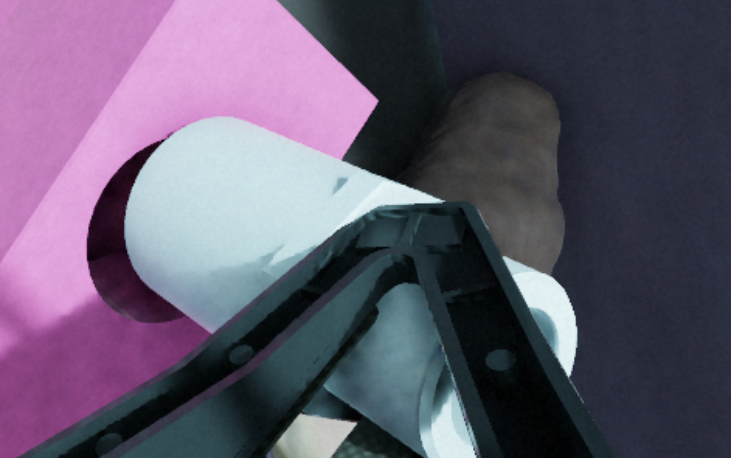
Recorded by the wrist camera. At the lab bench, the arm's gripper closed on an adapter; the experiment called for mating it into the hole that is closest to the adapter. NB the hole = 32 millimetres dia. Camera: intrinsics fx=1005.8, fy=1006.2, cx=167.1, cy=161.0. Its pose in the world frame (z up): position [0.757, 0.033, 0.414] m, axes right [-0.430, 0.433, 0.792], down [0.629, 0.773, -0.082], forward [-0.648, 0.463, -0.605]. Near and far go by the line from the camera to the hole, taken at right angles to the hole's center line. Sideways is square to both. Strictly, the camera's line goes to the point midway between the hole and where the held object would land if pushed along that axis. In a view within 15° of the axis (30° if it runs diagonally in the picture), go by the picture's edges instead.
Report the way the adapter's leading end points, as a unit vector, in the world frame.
[-0.47, -0.07, -0.88]
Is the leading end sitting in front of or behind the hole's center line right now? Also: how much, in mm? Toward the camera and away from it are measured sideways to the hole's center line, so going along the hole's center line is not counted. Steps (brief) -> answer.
Leading end at (207, 209), hole at (174, 231)
Gap along the axis ≈ 2.4 mm
Pushed straight in, it lands at (199, 205)
Its miss has a component of 8.5 px away from the viewer
Scale that way ≈ 4.81 px/mm
Offset = 8.5 / 4.81 = 1.8 mm
=> Behind, 1.8 mm
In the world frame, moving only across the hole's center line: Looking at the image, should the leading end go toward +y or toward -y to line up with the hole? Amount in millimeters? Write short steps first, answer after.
Move toward the bottom of the picture ≈ 5.6 mm, along [0.78, 0.44, -0.44]
Move away from the viewer ≈ -1.8 mm, along [-0.41, 0.90, 0.16]
y: 5.6 × 0.44 + -1.8 × 0.9 = 0.8 mm
=> +y, 0.8 mm
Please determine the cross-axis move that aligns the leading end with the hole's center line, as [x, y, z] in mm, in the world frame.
[5.2, 0.9, -2.8]
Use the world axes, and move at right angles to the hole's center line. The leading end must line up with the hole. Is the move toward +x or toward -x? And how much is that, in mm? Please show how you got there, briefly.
Move toward the bottom of the picture ≈ 5.6 mm, along [0.78, 0.44, -0.44]
Move away from the viewer ≈ -1.8 mm, along [-0.41, 0.90, 0.16]
x: 5.6 × 0.78 + -1.8 × -0.41 = 5.1 mm
=> +x, 5.1 mm
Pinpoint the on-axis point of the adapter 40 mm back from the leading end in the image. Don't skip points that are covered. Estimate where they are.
(378, 306)
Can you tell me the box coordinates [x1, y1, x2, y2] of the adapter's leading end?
[123, 115, 283, 298]
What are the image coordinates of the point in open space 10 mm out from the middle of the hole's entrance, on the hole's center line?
(208, 251)
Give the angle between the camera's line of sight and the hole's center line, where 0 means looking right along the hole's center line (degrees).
38 deg
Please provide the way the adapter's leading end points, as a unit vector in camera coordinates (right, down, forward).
[-0.52, -0.28, 0.81]
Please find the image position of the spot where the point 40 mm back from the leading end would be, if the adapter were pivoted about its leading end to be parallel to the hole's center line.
(378, 303)
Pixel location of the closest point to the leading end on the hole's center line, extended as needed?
(182, 235)
